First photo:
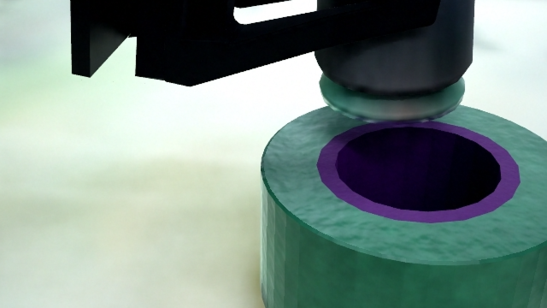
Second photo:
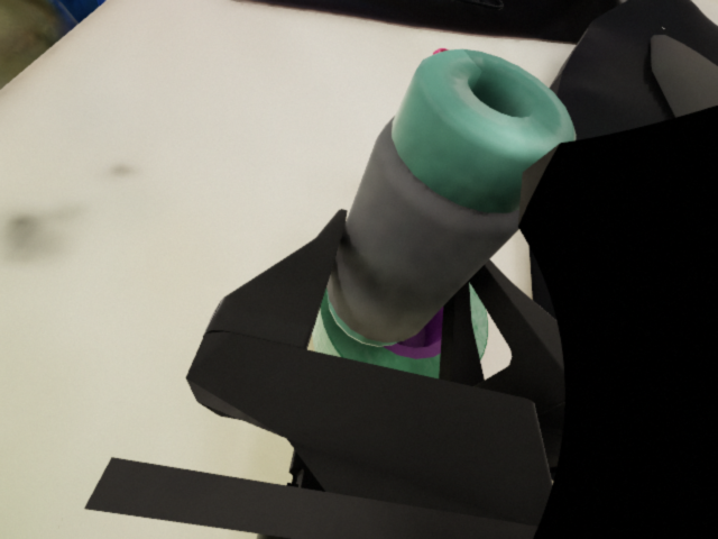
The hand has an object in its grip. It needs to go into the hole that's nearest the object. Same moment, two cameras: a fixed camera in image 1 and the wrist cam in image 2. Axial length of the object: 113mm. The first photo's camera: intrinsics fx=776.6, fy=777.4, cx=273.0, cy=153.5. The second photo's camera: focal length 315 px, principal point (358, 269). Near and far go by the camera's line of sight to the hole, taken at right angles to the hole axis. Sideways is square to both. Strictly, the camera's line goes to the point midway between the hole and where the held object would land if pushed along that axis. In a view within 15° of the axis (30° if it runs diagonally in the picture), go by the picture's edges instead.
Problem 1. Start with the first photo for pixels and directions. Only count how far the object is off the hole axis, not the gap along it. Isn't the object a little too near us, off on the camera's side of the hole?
No
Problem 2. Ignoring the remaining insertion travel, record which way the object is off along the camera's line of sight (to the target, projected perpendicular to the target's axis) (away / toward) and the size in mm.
Away, 23 mm
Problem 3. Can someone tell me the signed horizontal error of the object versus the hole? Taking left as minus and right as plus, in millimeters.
-11 mm
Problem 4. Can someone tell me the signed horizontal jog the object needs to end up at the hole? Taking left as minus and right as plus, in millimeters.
+11 mm
